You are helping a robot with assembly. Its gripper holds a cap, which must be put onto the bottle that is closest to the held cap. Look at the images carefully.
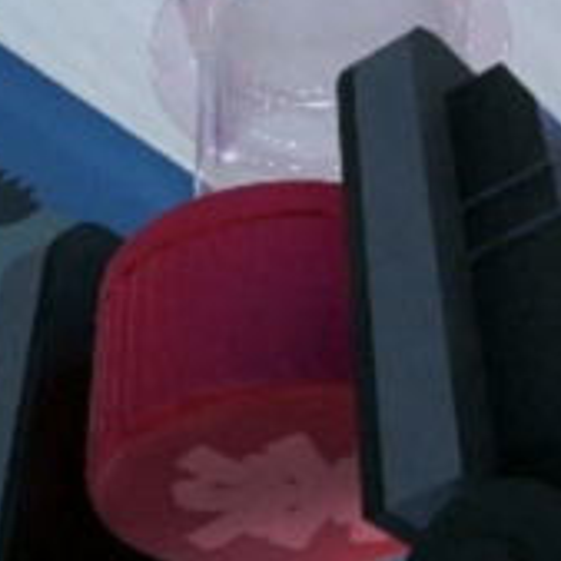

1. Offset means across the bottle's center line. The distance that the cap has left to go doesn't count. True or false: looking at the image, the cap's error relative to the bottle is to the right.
False
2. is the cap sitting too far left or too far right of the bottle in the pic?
too far left
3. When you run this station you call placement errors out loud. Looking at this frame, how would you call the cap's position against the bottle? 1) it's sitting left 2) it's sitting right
1
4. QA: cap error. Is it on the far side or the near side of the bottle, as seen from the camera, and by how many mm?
Far side, 2.4 mm
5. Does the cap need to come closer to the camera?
Yes.
